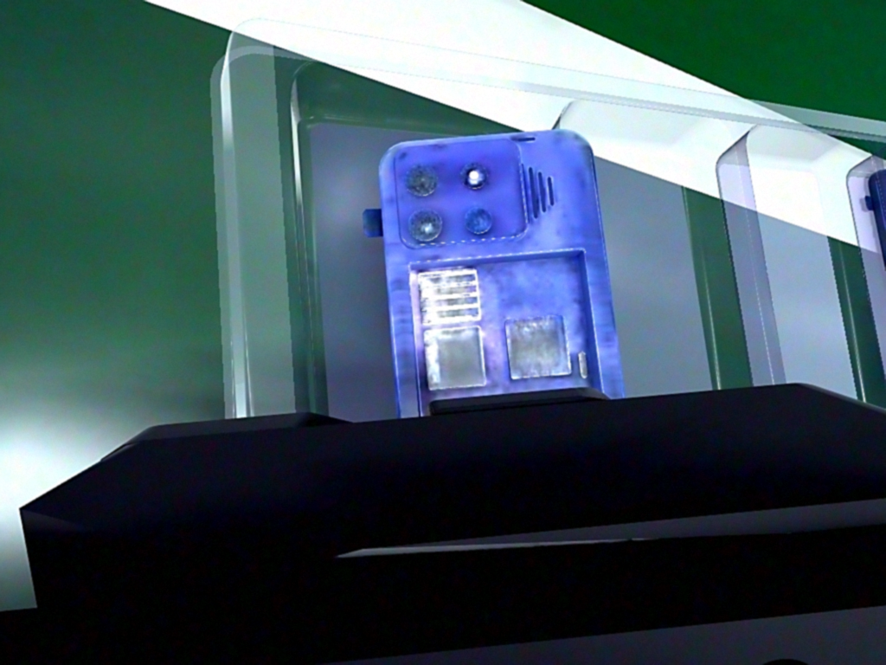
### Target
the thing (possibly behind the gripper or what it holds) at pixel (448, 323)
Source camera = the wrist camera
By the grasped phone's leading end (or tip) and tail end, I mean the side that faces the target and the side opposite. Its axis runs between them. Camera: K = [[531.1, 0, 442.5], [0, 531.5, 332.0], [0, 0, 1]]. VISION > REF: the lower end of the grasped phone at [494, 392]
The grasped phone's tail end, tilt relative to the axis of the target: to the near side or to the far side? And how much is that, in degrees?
Near side, 21°
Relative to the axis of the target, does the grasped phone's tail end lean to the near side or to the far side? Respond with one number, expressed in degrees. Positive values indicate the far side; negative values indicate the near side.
-21
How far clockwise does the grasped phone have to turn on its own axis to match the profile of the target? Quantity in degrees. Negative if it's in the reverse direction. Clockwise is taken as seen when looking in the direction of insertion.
-1
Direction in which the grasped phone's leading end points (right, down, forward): [0.00, 0.13, 0.99]
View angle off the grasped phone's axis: 6°
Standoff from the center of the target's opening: 18.7 mm
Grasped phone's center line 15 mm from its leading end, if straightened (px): [522, 389]
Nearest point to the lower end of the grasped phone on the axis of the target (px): [474, 311]
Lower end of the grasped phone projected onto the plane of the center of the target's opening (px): [465, 394]
